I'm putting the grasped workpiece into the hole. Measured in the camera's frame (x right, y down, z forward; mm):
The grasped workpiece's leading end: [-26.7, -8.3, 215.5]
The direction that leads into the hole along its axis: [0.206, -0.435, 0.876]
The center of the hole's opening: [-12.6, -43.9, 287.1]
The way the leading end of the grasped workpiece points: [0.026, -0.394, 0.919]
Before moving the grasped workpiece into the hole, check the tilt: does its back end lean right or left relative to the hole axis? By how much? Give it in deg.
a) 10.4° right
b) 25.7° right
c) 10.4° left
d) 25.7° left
a

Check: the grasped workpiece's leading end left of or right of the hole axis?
right

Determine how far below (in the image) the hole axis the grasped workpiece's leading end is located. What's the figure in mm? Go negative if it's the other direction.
0.1

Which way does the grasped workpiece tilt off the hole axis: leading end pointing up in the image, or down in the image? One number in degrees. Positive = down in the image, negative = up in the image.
3.2
